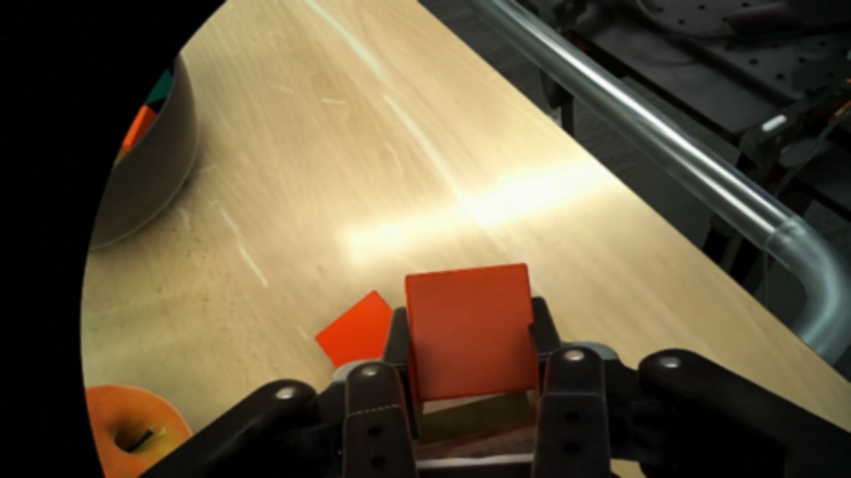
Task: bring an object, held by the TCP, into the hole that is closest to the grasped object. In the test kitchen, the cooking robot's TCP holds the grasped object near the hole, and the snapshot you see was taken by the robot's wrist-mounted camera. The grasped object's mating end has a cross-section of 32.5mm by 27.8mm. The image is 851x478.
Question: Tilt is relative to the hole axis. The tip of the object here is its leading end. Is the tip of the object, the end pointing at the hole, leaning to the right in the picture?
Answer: No
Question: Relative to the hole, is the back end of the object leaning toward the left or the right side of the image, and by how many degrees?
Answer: Toward the right side, 9 degrees
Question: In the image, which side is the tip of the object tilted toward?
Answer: Left
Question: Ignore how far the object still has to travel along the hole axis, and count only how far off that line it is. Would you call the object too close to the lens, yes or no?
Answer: Yes
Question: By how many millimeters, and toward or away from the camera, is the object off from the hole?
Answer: 13.9 mm toward the camera.
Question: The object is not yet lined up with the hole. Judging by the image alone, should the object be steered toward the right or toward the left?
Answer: Toward the left
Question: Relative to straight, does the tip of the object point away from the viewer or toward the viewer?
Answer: toward
